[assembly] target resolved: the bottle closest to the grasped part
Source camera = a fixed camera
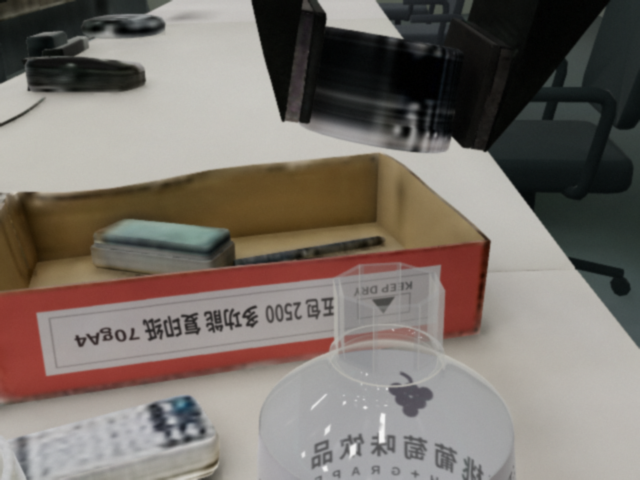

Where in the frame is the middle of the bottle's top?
[388, 283]
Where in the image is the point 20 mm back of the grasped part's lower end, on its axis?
[391, 38]
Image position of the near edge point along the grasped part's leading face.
[374, 146]
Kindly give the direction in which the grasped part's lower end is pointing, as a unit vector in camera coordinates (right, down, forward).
[-0.17, 0.95, 0.26]
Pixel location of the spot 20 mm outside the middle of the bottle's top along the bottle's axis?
[389, 202]
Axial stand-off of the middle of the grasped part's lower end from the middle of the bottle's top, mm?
36.1 mm
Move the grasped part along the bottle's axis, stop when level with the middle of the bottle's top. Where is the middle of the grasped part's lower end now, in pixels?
[372, 292]
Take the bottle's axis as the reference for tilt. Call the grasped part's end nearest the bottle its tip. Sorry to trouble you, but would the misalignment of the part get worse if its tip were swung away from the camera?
No
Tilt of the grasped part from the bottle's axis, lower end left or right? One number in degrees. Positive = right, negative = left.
-10
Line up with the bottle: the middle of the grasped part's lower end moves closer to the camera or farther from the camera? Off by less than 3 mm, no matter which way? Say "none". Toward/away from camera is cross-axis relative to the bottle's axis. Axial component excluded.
Farther
